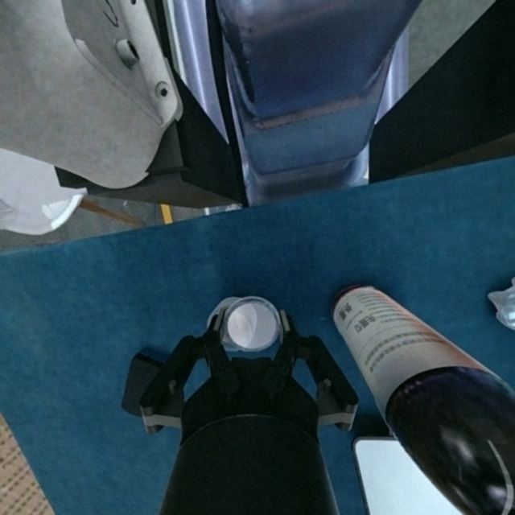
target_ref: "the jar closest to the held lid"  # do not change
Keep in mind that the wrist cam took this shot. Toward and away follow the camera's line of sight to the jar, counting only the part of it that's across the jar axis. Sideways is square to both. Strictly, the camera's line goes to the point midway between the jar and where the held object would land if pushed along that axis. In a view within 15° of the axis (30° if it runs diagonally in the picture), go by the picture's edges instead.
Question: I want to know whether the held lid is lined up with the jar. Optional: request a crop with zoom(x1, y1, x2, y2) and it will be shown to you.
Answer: zoom(150, 240, 320, 410)
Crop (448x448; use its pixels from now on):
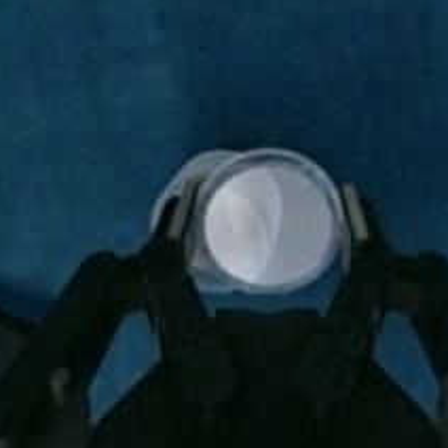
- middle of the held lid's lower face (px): (268, 218)

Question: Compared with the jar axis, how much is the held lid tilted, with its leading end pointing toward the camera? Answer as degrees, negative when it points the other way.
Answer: -7.0

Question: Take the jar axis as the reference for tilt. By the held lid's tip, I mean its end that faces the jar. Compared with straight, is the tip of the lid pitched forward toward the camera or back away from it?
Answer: The tip is pitched back away from the camera.

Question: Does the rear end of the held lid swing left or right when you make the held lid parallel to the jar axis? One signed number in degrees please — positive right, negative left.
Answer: -7.4

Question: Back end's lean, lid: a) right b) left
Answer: a

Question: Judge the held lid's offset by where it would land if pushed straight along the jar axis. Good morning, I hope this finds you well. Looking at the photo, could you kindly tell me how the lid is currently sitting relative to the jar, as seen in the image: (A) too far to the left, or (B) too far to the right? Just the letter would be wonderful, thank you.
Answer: B
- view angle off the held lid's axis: 28.7°
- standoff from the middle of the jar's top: 10 mm
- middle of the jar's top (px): (208, 241)
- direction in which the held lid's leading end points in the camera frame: [-0.03, -0.14, 0.99]

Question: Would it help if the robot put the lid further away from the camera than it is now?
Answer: Yes

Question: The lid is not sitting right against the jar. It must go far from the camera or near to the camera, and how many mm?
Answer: Far from the camera, by 30 mm.
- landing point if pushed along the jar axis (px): (272, 205)
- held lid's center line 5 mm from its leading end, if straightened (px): (266, 225)
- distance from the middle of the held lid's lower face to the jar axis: 36 mm
